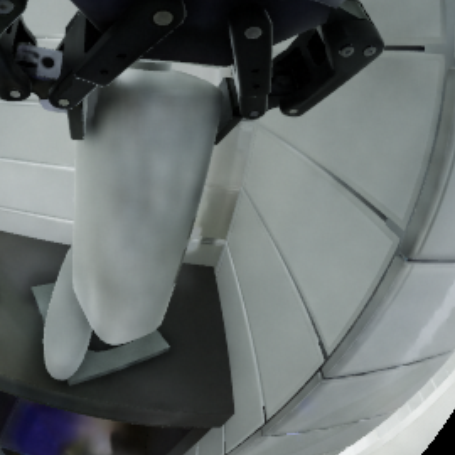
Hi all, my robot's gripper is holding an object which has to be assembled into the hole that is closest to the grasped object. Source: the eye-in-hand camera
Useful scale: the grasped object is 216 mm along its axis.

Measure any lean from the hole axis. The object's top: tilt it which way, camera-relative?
Away from the camera.

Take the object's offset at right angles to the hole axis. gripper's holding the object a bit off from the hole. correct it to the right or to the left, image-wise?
to the left

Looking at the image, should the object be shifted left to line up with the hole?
Yes

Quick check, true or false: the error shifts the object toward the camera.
True

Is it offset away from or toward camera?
Toward

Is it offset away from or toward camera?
Toward
